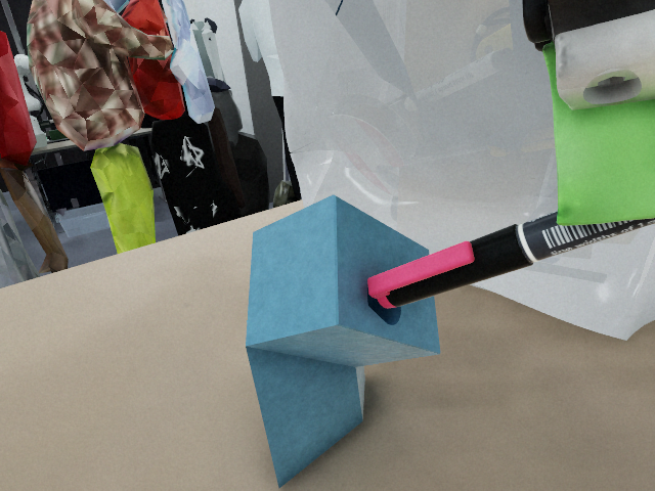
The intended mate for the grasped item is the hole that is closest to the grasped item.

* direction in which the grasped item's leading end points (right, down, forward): [-0.74, 0.34, 0.58]
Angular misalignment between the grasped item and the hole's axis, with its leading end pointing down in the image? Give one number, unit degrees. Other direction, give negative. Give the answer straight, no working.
3.6
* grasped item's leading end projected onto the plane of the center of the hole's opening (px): (374, 293)
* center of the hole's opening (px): (384, 299)
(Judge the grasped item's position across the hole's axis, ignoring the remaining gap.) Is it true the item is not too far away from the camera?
Yes
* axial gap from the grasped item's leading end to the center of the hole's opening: 2.3 mm
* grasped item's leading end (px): (380, 292)
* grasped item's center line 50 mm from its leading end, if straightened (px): (547, 246)
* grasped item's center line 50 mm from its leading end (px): (544, 234)
